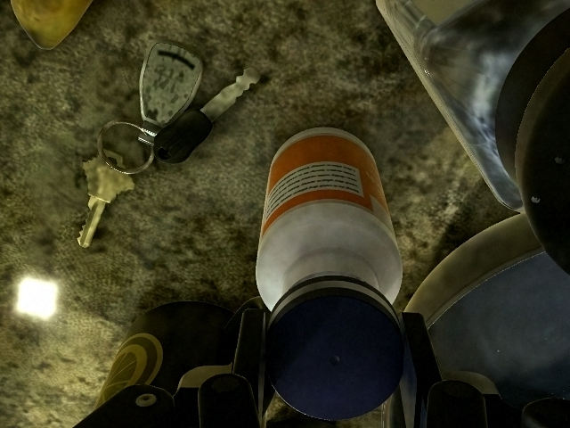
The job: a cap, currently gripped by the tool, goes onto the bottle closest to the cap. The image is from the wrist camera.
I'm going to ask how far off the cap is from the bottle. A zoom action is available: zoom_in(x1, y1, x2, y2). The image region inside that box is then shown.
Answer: zoom_in(230, 238, 420, 428)
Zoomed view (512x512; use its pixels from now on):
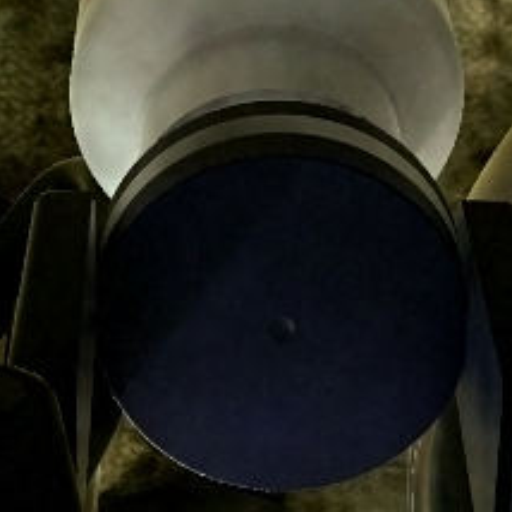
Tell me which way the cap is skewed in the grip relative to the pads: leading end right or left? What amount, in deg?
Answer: 1 degree left
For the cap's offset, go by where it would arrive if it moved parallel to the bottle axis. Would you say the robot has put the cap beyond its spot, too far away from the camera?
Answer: Yes
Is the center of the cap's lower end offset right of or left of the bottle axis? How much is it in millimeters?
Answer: 0.2 mm right
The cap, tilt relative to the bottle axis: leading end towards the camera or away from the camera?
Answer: Away
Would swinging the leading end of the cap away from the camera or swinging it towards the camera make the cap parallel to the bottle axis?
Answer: Towards
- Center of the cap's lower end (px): (277, 267)
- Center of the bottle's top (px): (271, 204)
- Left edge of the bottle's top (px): (132, 211)
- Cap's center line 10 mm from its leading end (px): (280, 312)
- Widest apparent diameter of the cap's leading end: 362 px
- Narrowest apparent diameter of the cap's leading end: 326 px
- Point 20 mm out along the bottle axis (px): (278, 324)
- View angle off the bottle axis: 38 degrees
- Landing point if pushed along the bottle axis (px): (274, 221)
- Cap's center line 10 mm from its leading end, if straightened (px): (280, 329)
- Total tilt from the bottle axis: 12 degrees
